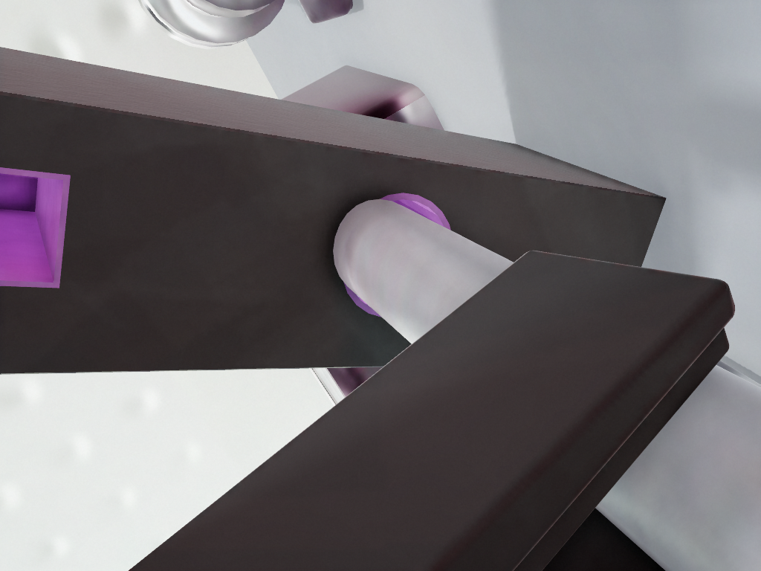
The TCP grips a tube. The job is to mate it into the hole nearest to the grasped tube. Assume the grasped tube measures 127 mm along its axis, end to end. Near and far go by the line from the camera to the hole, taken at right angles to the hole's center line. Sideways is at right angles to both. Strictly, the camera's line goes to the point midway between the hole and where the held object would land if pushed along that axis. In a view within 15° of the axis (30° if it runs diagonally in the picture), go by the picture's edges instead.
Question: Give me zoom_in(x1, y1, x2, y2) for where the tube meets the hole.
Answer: zoom_in(180, 30, 550, 400)
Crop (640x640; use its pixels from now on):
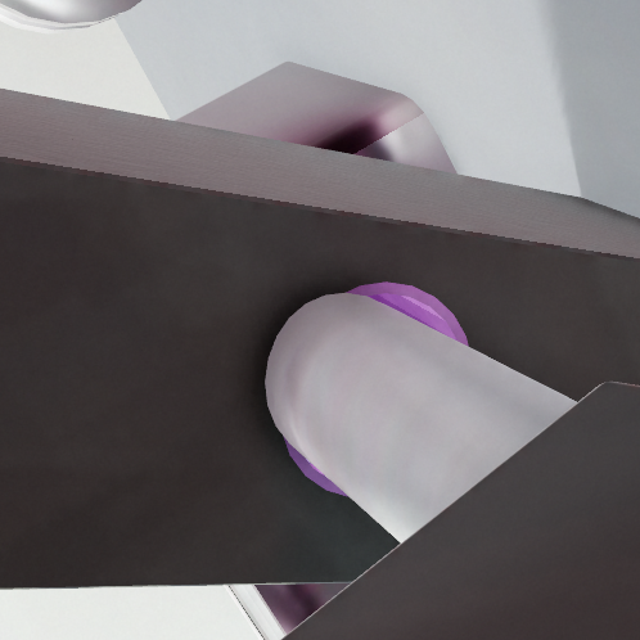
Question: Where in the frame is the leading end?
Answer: [342, 377]
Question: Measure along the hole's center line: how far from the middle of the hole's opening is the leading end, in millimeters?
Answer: 2.9 mm
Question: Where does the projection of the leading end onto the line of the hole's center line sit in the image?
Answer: [392, 402]
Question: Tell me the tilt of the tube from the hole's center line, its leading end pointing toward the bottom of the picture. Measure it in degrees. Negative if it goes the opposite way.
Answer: 1
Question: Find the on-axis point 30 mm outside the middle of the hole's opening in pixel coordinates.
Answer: [525, 497]
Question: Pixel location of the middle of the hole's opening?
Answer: [381, 393]
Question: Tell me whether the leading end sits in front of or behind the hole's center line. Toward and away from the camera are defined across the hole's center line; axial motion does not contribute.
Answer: In front
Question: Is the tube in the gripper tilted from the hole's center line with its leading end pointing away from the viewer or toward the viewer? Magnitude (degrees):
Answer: 9° away
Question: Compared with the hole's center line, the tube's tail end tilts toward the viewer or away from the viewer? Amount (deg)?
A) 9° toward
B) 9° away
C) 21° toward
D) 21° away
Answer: A
